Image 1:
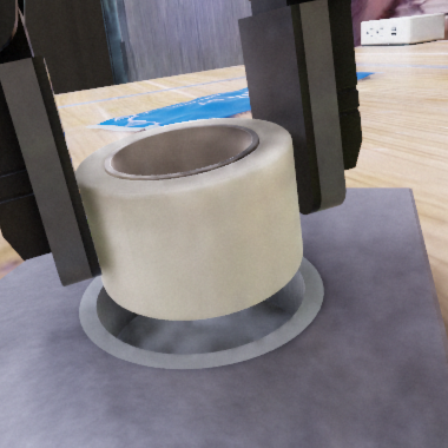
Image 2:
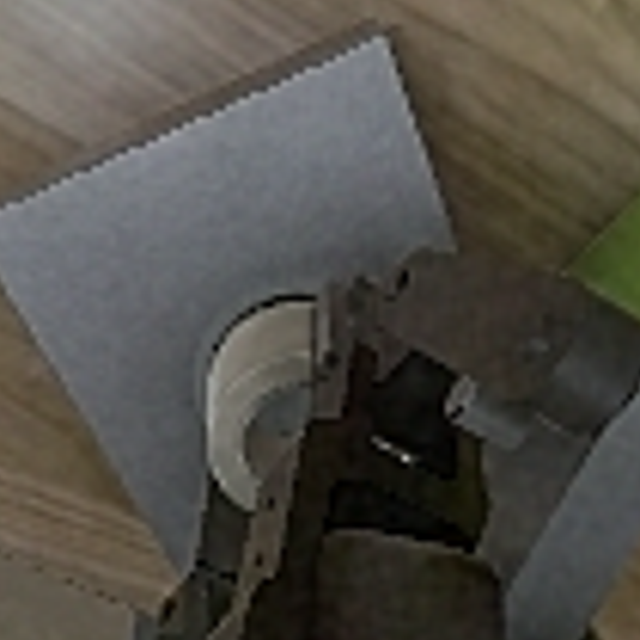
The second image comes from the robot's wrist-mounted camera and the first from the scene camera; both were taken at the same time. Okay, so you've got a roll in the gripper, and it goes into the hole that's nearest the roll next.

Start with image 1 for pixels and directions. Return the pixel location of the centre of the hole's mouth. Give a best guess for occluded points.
[198, 285]

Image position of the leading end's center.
[200, 256]

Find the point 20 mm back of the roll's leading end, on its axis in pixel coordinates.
[183, 163]

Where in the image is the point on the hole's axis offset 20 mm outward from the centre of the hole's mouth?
[185, 191]

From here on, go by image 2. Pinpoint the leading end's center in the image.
[302, 385]

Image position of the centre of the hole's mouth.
[302, 382]

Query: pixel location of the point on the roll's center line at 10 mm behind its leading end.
[305, 410]

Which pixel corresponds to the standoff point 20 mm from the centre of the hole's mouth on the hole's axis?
[307, 425]

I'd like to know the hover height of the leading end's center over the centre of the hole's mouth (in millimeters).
5.6 mm

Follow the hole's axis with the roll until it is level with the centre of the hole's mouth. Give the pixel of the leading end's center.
[301, 374]

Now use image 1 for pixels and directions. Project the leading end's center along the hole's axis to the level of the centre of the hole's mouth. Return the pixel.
[203, 281]

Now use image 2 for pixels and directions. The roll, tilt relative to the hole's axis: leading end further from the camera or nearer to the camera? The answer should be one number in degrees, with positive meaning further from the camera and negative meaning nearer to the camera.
-5

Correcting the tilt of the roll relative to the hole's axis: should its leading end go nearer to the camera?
no

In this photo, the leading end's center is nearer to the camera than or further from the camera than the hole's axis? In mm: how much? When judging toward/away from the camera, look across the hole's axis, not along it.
nearer, 1.9 mm

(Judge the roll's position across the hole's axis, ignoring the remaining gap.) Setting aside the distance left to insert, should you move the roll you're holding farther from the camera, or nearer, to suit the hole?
Farther

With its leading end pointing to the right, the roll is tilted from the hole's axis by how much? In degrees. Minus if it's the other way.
0

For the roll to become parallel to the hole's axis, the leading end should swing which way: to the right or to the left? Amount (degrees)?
0°
